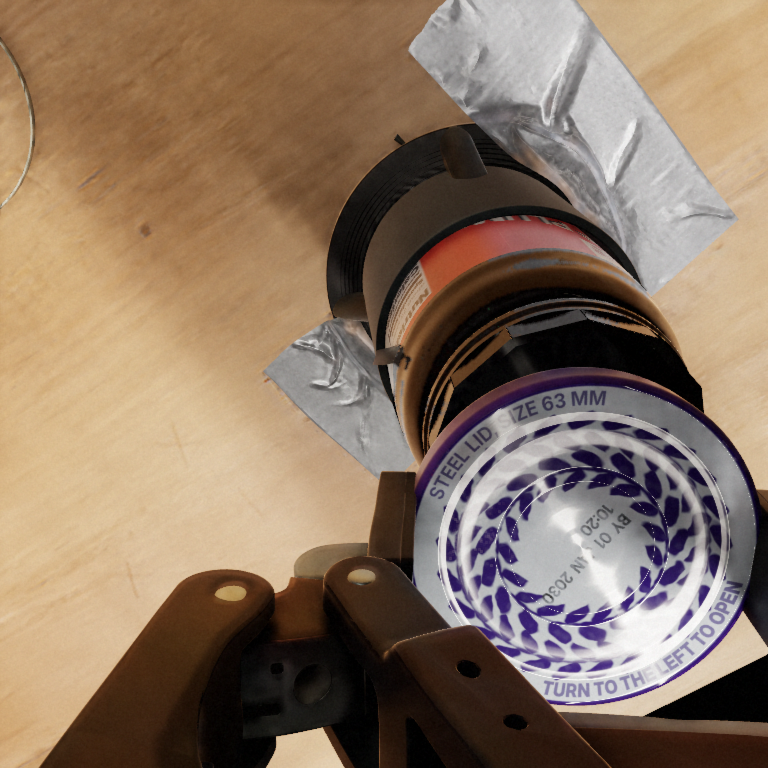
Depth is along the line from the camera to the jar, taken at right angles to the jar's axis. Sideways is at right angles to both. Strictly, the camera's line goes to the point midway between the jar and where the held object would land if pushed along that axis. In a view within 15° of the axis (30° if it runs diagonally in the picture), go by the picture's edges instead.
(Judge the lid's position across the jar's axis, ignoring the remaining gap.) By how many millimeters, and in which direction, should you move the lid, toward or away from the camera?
4.3 mm toward the camera

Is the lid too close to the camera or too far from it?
Too far

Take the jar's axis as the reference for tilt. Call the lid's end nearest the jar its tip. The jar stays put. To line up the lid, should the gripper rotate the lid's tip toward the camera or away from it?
Rotate the tip 11.2° toward the camera.

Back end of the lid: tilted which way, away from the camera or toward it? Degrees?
Toward the camera, 11.2°

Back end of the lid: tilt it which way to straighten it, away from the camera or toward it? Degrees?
Away from the camera, 11.2°

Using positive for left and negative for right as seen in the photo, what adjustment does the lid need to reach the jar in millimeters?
-6.8 mm

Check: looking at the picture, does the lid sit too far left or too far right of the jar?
Too far left

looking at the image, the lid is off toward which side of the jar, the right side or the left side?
the left side
